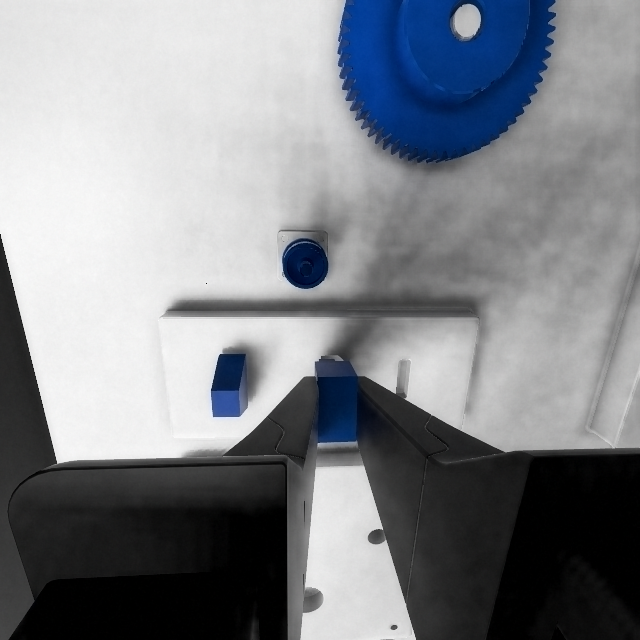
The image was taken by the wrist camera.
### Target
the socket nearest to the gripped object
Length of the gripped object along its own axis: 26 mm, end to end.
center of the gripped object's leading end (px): [329, 380]
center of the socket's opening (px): [333, 378]
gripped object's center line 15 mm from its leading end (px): [333, 395]
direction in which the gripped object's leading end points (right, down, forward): [-0.07, -0.17, 0.98]
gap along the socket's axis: 1 mm
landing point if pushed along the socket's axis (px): [328, 378]

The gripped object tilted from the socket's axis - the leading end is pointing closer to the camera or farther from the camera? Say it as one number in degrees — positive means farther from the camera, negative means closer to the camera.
+8
